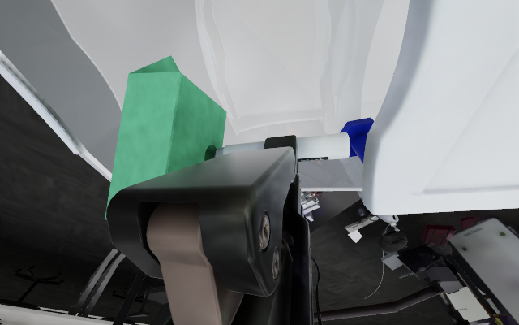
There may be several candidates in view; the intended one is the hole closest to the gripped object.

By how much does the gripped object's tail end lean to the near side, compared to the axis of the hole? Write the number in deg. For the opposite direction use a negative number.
3
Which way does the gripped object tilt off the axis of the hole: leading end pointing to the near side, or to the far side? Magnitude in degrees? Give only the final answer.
far side, 3°
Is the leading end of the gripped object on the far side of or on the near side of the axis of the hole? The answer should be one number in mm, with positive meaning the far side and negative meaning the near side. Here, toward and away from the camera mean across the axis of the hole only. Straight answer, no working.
2
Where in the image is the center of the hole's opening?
(211, 157)
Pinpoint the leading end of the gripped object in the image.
(214, 156)
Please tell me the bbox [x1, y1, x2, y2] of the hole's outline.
[204, 144, 217, 169]
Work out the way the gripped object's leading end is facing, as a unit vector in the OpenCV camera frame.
[-0.95, 0.07, 0.29]
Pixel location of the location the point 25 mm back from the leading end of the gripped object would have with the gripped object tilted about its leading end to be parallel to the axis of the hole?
(242, 159)
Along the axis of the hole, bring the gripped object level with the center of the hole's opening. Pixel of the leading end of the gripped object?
(212, 156)
